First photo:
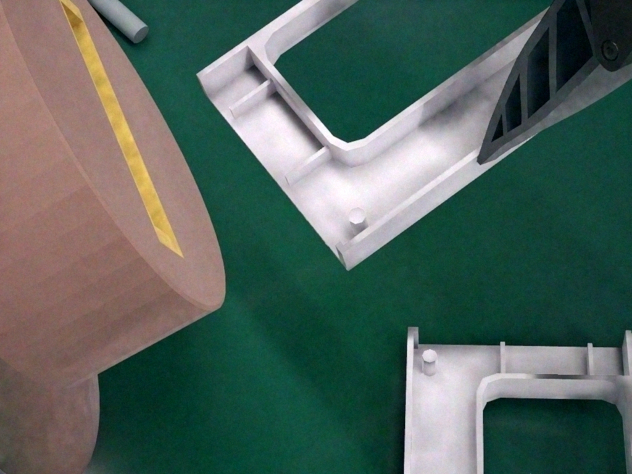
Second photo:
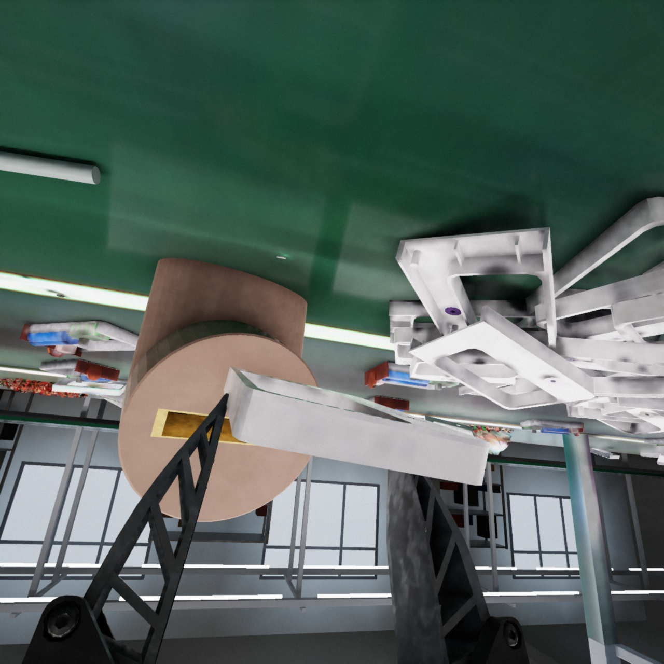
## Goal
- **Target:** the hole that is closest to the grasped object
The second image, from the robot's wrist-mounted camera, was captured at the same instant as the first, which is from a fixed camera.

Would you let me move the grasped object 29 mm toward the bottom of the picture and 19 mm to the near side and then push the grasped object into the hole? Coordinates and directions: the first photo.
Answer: Not yet. That move goes the wrong way. Swing the grasped object's rear end 6° toward the bottom of the picture and 16° to the near side, pivoting on its leading end. Shift the grasped object 29 mm toward the top of the picture and 19 mm to the near side. Then guide it straight in.

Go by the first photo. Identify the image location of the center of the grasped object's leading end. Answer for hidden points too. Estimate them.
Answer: [270, 170]

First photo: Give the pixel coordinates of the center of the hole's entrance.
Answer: [116, 117]

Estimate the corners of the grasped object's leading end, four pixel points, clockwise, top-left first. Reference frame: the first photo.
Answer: [196, 74], [342, 253], [348, 271], [205, 95]

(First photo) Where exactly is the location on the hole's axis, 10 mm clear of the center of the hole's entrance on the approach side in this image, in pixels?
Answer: [153, 97]

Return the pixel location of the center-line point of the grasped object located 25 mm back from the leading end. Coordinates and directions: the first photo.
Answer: [351, 113]

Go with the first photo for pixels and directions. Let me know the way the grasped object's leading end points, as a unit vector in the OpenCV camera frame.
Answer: [-0.81, 0.58, -0.12]

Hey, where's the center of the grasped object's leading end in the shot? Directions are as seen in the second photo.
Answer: [294, 393]

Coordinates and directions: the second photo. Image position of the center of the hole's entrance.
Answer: [232, 430]

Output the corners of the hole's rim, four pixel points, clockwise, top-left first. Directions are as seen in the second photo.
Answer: [168, 411], [293, 426], [287, 446], [161, 435]

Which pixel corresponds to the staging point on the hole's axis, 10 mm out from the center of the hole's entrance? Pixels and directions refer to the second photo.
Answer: [237, 439]

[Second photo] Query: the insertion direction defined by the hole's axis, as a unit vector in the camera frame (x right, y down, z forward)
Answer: [-0.45, -0.19, 0.87]

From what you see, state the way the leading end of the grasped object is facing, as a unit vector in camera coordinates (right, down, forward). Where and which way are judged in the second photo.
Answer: [-0.30, 0.04, 0.95]

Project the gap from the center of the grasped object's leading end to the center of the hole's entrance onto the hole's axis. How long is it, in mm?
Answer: 23 mm

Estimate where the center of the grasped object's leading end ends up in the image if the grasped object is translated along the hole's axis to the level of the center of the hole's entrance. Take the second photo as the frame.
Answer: [279, 379]

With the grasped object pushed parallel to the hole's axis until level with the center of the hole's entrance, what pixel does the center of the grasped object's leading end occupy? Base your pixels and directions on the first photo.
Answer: [191, 214]

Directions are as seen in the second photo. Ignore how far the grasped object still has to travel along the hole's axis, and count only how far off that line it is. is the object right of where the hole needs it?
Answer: yes

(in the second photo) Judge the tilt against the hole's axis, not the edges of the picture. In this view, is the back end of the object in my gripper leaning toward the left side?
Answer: Yes

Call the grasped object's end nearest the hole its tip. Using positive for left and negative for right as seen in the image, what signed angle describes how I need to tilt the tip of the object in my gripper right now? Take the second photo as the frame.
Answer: 8°
